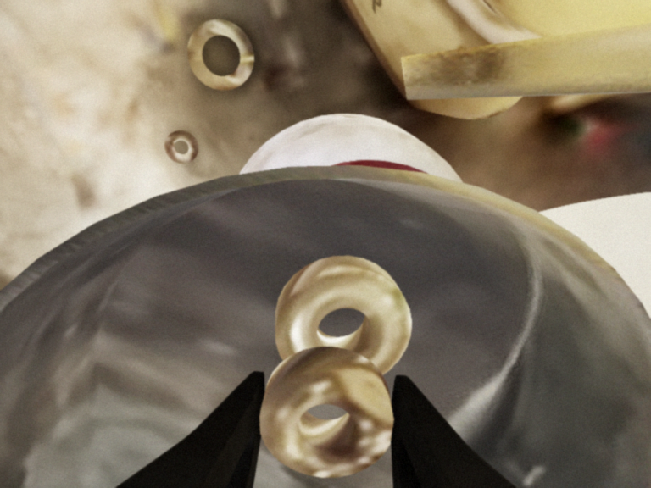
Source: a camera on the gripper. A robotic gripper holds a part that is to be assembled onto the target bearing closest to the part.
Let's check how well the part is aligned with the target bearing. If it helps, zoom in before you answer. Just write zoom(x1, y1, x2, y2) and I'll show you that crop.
zoom(120, 128, 480, 488)
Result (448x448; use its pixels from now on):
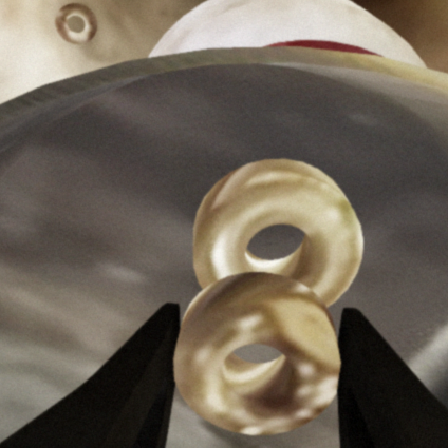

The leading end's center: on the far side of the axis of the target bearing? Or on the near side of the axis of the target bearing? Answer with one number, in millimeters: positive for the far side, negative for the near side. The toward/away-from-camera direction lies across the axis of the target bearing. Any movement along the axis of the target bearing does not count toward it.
12.1

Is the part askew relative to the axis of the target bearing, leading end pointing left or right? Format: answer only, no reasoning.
right

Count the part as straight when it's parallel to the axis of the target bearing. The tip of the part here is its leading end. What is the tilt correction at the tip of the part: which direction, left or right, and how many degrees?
Left, 8°

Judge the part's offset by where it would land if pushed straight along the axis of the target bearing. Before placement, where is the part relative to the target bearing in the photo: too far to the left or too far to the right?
It's too far to the left.

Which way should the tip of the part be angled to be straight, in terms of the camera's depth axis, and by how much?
Toward the camera, 2°
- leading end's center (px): (258, 337)
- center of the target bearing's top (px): (279, 254)
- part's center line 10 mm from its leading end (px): (256, 371)
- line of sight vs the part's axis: 40°
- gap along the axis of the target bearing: 11.8 mm
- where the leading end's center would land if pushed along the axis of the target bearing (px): (252, 304)
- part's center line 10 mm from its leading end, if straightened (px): (263, 371)
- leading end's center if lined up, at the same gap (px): (287, 284)
